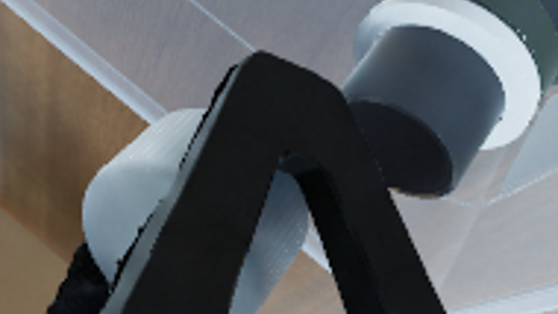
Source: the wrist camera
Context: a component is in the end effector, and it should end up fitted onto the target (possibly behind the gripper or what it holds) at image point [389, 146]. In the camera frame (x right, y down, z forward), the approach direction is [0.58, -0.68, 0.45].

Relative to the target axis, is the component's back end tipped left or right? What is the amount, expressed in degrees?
0°
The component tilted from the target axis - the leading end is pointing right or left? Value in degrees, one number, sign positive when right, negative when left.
0
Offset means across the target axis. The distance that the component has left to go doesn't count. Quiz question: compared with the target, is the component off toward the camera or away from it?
Away from it
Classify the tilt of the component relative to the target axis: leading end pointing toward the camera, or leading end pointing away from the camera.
away
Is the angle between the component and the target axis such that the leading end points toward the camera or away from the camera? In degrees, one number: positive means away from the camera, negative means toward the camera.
23
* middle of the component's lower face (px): (220, 194)
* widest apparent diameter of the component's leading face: 194 px
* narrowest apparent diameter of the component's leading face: 137 px
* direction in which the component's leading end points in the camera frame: [0.46, -0.46, 0.76]
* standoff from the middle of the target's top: 17.2 mm
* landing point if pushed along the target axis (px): (281, 120)
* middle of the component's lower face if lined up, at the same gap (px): (328, 233)
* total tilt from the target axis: 23°
